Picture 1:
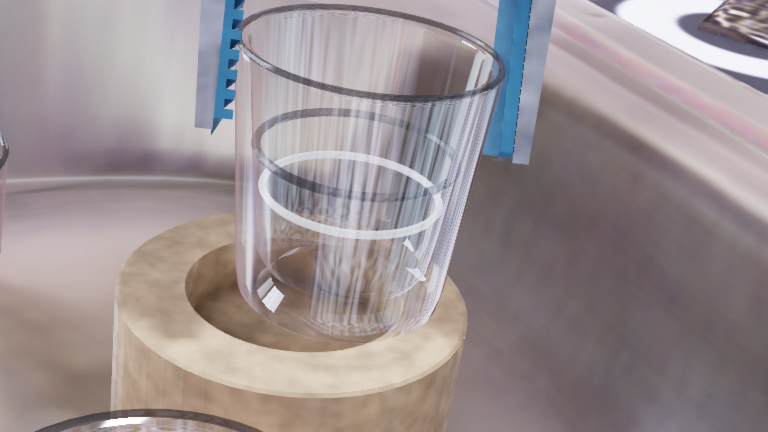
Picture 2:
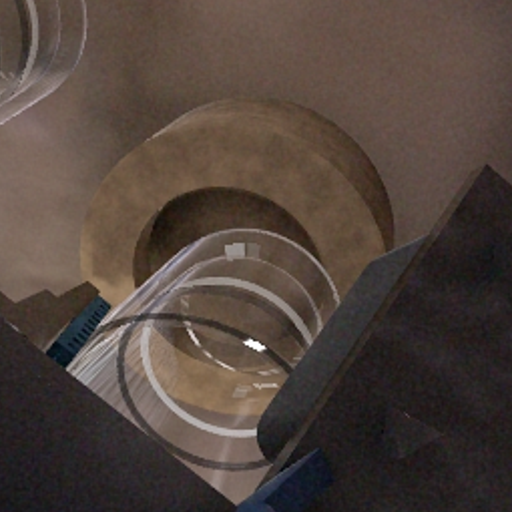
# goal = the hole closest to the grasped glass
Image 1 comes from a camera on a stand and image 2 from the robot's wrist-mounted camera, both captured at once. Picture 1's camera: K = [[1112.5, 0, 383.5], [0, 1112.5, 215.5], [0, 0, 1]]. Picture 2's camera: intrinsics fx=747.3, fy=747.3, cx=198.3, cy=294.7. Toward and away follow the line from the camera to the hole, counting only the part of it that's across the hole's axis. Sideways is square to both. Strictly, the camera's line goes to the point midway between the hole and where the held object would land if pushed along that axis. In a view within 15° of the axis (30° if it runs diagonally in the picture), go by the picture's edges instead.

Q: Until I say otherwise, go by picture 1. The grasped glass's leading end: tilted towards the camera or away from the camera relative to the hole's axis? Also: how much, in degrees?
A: 0 degrees

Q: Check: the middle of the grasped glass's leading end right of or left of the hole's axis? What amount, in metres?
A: Right, 0.0098 m

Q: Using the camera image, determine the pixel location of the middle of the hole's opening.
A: (295, 290)

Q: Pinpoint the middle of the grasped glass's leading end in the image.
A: (337, 290)

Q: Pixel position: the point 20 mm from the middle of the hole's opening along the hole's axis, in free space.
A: (304, 215)

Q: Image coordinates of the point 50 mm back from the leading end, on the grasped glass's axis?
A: (365, 92)

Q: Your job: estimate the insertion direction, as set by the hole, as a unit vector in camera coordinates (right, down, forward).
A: [-0.14, 0.89, 0.44]

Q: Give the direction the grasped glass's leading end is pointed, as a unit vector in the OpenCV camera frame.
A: [-0.14, 0.88, 0.45]

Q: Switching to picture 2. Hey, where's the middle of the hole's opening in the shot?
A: (226, 282)

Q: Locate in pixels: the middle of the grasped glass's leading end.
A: (250, 311)

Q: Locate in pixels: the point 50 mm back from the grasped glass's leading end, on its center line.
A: (198, 418)

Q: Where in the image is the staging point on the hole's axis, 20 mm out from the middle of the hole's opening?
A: (206, 315)

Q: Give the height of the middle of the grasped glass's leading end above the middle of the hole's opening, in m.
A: 0.0014 m

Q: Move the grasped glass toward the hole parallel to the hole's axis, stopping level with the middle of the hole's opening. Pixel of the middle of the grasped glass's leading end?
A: (251, 309)

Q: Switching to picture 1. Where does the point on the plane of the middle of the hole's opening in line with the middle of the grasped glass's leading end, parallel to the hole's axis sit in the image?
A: (336, 295)
